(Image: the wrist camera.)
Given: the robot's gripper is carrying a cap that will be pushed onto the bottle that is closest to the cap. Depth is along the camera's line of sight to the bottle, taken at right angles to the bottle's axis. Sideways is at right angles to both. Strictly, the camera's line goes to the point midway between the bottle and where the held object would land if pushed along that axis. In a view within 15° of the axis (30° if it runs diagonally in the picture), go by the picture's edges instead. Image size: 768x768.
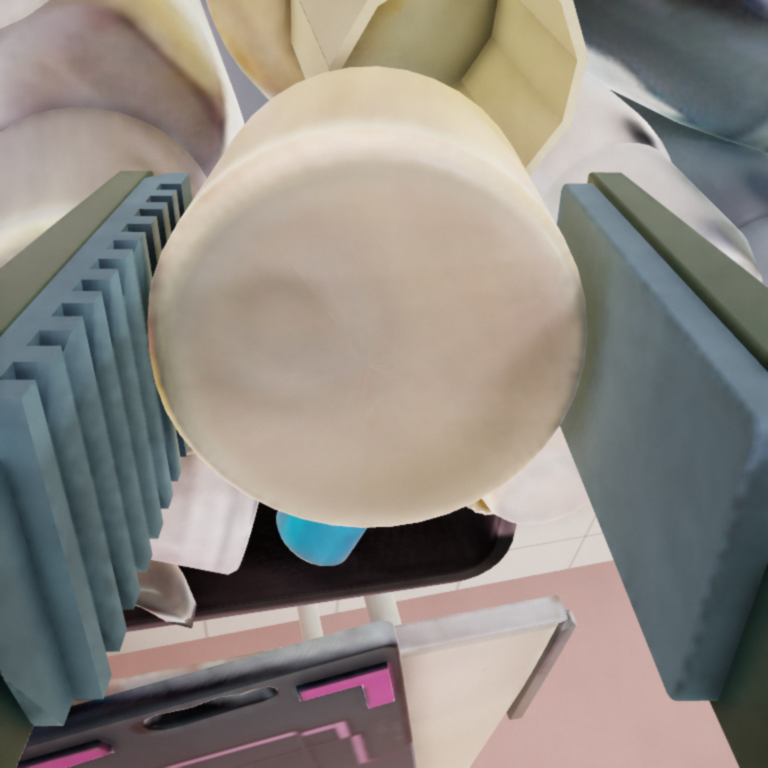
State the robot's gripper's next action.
Swing the cap's back end 4° right and 21° away from the camera, pivoting on its leading end. Shift the cap 17.3 mm right and 4.3 mm towards the camera. Then slide it straight on.
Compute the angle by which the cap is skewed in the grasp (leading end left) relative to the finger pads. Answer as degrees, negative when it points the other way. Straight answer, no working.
0
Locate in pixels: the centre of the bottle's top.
[458, 98]
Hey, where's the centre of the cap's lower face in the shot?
[371, 238]
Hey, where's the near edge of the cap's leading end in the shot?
[290, 86]
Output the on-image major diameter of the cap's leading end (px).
323
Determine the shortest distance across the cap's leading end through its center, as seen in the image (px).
311
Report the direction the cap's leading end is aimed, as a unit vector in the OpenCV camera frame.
[-0.02, -0.50, 0.86]
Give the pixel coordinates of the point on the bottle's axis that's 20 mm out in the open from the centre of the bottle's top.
[515, 183]
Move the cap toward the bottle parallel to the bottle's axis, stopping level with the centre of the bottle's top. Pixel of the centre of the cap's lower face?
[353, 191]
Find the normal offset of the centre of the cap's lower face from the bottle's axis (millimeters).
17.8
